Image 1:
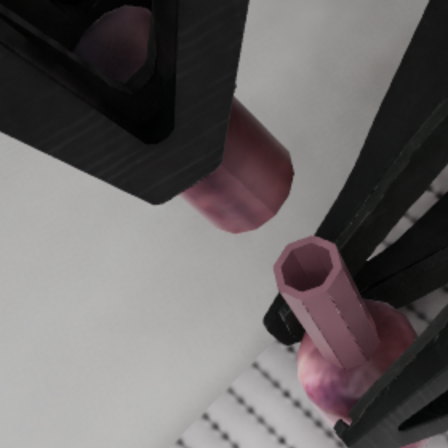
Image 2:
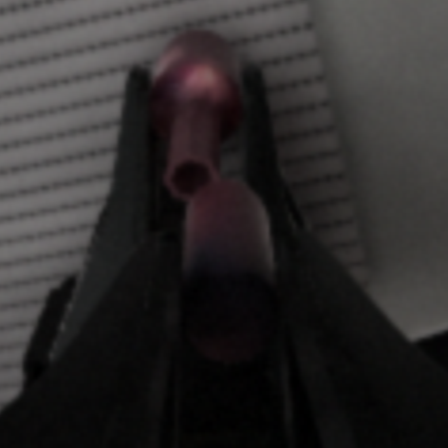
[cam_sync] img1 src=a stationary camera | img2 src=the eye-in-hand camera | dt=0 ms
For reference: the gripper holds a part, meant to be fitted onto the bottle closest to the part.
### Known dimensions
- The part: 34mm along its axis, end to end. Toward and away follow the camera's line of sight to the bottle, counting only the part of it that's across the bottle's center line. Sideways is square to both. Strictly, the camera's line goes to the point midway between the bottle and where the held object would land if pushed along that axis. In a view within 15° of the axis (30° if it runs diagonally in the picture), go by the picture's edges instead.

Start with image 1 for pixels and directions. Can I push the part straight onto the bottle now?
No. Tilt the part's tail end 11° right, pivoting on its leading end. Shift the part 1.3 mm right and 7.2 mm closer to the camera. Then push it straight on.
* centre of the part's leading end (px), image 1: (250, 188)
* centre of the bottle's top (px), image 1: (306, 266)
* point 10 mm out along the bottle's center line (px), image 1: (288, 234)
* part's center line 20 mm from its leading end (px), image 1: (175, 117)
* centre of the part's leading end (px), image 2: (225, 217)
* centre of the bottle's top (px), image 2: (192, 179)
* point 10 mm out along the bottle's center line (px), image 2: (190, 205)
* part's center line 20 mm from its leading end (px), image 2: (228, 269)
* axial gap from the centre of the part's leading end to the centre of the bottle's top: 15.4 mm
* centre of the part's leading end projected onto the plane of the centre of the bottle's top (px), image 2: (224, 175)
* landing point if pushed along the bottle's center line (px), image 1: (282, 241)
